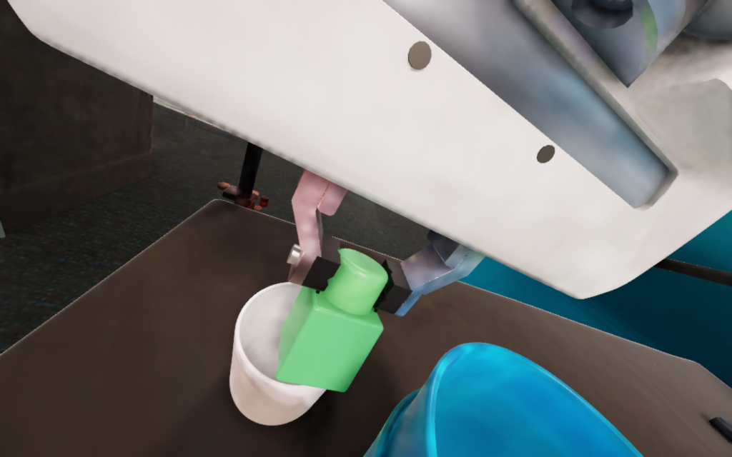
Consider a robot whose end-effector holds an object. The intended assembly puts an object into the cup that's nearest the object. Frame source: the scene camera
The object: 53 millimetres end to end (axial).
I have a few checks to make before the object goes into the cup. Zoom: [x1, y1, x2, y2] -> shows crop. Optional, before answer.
[160, 167, 450, 457]
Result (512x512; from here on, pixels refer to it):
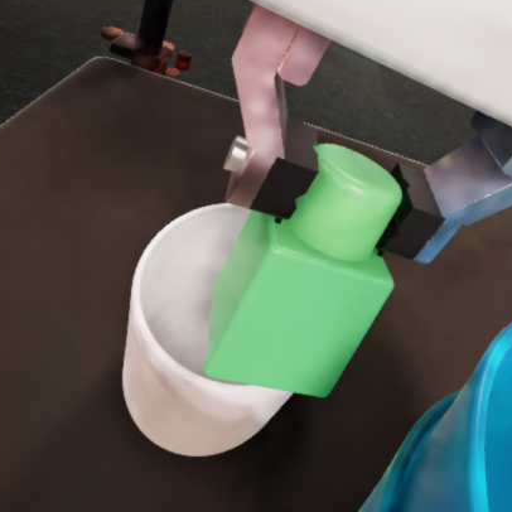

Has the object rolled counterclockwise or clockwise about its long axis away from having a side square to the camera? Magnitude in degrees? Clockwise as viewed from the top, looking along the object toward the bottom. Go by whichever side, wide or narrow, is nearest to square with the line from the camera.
24 degrees counterclockwise

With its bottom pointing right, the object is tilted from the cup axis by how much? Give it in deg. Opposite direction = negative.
-2

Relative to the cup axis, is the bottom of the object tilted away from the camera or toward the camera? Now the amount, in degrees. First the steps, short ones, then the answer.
If it were straight, the object would be seen about 34° from end-on
It's seen about 50° from end-on
Its top leans 50 - 34 = 16° away from the camera, so its bottom points toward the camera
=> 16 degrees toward

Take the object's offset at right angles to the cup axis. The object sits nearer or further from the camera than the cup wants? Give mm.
Nearer, 17.3 mm.

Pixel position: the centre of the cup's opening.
(248, 280)

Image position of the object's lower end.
(266, 336)

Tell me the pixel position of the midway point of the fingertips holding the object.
(329, 217)

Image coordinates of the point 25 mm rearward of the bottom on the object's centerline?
(309, 259)

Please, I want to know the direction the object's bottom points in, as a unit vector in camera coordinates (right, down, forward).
[-0.47, 0.87, 0.16]

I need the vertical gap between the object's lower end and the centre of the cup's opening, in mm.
5.5

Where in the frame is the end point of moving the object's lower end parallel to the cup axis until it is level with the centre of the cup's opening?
(260, 347)
